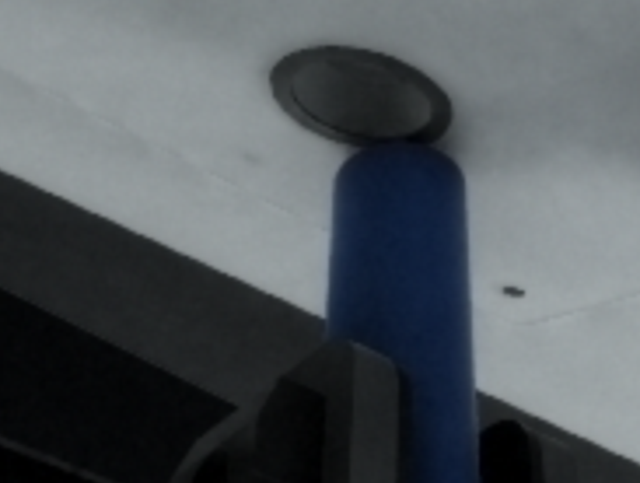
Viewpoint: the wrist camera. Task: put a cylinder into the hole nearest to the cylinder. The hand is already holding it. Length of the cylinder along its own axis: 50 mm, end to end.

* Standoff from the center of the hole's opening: 5.2 mm
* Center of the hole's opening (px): [360, 101]
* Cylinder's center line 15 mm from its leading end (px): [400, 282]
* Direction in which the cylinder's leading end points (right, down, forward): [-0.02, -0.73, 0.68]
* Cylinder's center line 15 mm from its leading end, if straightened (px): [374, 298]
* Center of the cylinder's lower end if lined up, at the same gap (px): [351, 140]
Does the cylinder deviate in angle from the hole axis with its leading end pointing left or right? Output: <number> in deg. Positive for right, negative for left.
-9
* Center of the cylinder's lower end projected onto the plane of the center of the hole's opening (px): [407, 148]
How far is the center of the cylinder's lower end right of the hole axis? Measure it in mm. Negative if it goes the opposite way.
+6.7
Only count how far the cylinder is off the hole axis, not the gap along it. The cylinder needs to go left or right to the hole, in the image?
Left
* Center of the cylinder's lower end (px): [399, 185]
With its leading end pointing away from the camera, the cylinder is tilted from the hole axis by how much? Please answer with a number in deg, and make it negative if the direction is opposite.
+17
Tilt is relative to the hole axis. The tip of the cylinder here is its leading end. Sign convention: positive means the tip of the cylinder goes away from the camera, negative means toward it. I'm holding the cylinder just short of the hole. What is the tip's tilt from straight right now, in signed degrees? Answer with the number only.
17
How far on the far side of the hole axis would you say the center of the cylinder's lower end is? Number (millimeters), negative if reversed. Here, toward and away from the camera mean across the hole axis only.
+8.3
